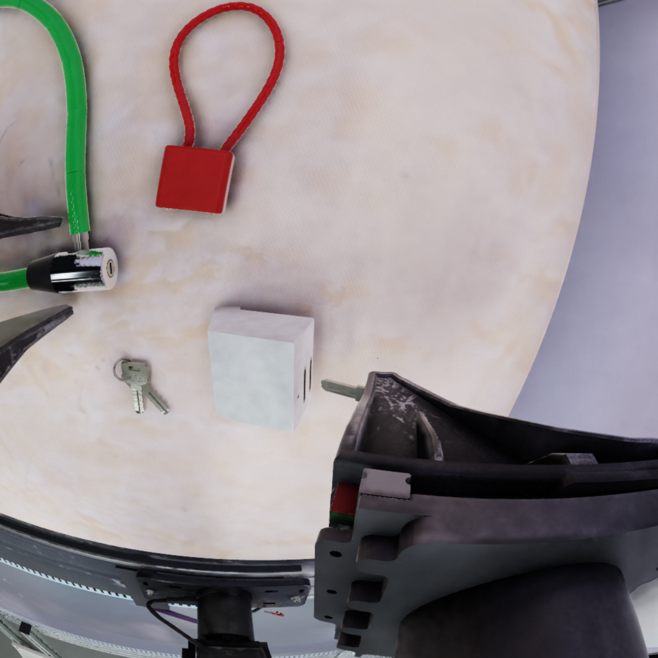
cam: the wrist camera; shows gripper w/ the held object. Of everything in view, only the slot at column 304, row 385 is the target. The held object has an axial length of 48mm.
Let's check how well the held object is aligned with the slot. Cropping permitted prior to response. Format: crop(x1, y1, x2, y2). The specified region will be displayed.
crop(280, 330, 380, 430)
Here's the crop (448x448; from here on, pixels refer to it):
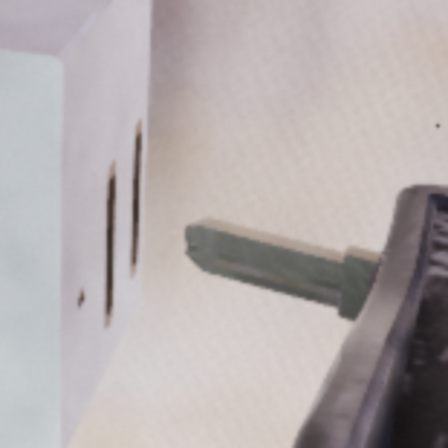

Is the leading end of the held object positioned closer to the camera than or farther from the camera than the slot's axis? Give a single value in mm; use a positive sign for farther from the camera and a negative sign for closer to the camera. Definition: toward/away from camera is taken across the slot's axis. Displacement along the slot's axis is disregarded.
-8

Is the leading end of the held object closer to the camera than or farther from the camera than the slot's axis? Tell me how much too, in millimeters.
closer, 8 mm

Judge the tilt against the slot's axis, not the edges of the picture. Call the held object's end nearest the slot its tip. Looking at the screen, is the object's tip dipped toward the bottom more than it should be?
No

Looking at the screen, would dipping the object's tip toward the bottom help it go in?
Yes

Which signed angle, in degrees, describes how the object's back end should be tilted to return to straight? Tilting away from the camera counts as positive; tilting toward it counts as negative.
+12°

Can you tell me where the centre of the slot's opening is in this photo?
[110, 246]

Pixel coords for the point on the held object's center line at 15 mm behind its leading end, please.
[315, 273]

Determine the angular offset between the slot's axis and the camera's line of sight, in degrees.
77°

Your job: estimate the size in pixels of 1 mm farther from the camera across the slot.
2.0

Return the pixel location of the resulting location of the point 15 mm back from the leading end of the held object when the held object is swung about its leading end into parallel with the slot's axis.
[324, 259]

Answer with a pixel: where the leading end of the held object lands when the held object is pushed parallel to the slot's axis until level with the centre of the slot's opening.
[97, 225]

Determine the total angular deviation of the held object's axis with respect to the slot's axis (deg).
13°
